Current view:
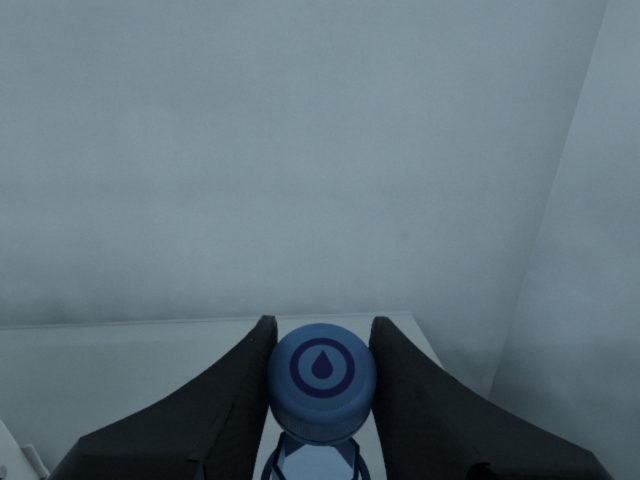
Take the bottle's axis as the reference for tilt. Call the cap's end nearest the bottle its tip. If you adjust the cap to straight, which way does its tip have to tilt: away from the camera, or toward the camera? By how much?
Toward the camera, 16 degrees
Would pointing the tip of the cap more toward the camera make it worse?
No
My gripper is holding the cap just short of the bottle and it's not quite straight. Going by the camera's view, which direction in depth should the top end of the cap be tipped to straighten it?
Away from the camera
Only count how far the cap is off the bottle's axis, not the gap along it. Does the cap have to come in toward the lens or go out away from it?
in
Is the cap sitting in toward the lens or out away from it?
out
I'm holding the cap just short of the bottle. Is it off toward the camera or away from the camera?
It's off away from the camera.
